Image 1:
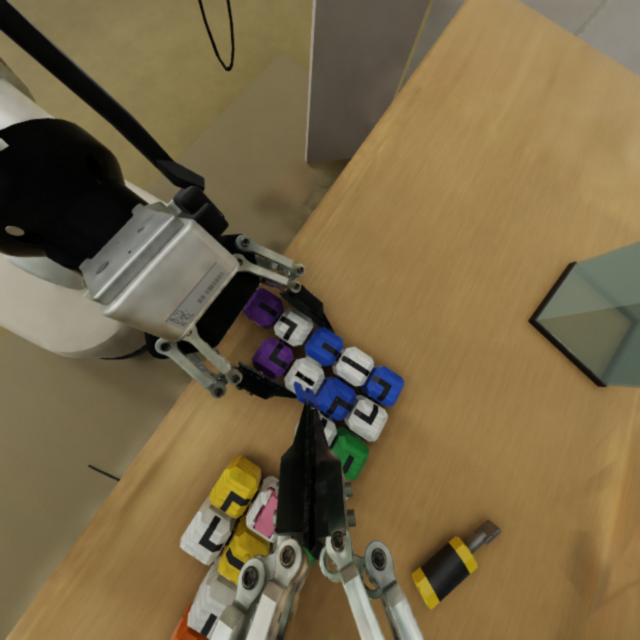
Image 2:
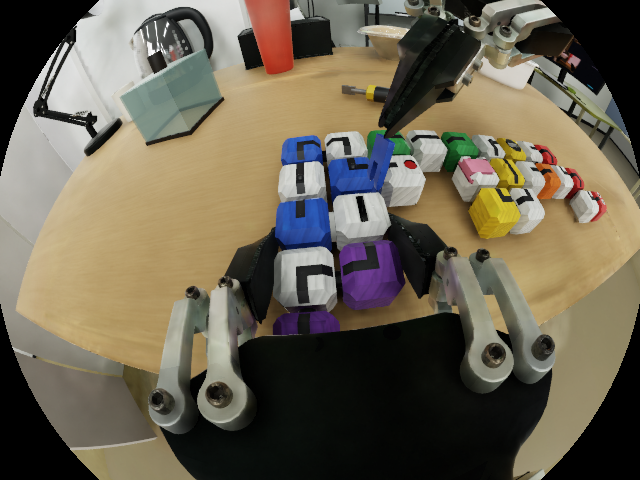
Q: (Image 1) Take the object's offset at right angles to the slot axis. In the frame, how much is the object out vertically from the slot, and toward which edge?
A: 3 mm, toward the bottom edge
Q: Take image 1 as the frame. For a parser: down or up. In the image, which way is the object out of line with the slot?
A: down
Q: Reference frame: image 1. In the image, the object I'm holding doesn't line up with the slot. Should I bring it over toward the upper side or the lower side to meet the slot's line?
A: upper
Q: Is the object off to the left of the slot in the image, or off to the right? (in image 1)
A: It's off to the left.
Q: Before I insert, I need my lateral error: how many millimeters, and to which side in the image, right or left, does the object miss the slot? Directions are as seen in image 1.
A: 2 mm, left
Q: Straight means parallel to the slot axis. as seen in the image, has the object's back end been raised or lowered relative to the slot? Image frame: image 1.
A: it's been lowered.
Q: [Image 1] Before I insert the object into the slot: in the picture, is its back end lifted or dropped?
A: Dropped
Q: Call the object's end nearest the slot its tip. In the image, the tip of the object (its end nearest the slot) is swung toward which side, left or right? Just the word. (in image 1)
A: left
